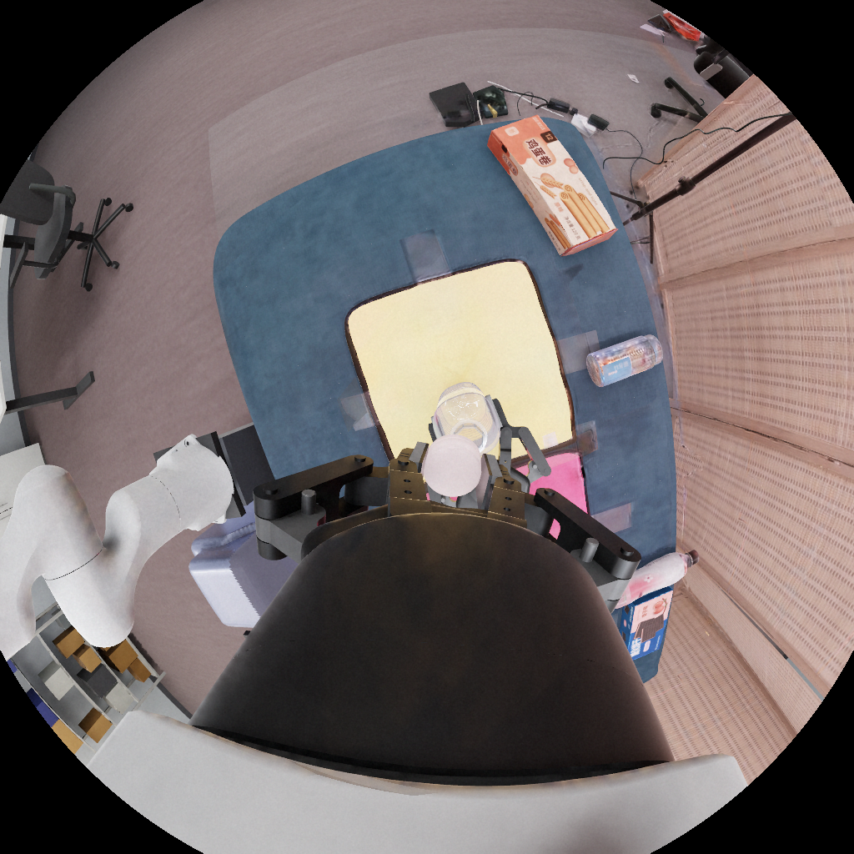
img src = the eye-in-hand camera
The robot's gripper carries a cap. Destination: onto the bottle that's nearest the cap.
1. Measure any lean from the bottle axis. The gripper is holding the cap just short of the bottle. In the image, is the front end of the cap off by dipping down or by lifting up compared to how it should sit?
up
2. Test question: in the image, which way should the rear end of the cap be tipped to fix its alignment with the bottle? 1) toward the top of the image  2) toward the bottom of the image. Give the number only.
1
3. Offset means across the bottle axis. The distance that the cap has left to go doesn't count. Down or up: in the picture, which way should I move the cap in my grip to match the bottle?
down
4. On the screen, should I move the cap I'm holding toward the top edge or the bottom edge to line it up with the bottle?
bottom
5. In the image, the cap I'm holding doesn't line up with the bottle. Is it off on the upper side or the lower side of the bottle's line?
upper
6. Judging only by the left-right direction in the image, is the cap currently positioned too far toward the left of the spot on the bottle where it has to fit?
Yes
